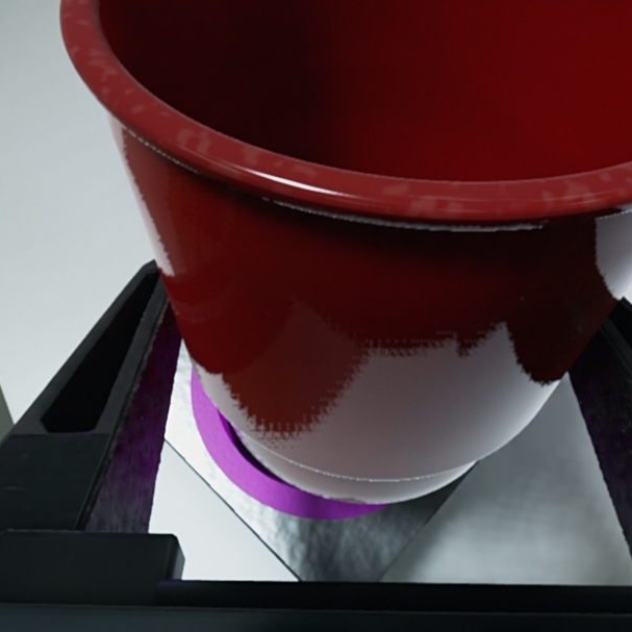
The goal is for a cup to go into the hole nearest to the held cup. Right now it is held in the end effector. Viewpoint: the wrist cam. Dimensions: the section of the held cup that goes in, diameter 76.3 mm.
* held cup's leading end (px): [362, 367]
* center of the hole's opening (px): [326, 376]
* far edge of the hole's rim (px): [340, 277]
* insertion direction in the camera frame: [-0.01, 0.37, 0.93]
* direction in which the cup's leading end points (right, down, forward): [-0.02, 0.58, 0.81]
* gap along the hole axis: 53.1 mm
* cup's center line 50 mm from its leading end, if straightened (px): [384, 270]
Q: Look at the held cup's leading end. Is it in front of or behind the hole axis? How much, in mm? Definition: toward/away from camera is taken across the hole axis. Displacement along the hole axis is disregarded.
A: in front, 13.0 mm
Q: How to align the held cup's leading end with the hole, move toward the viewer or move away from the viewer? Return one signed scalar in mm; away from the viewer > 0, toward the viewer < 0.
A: +13.0
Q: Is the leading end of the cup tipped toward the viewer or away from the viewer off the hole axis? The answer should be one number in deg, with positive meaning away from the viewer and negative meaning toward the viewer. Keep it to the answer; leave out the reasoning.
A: -14
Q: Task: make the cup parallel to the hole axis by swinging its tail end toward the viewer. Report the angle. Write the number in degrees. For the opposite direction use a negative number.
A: +14
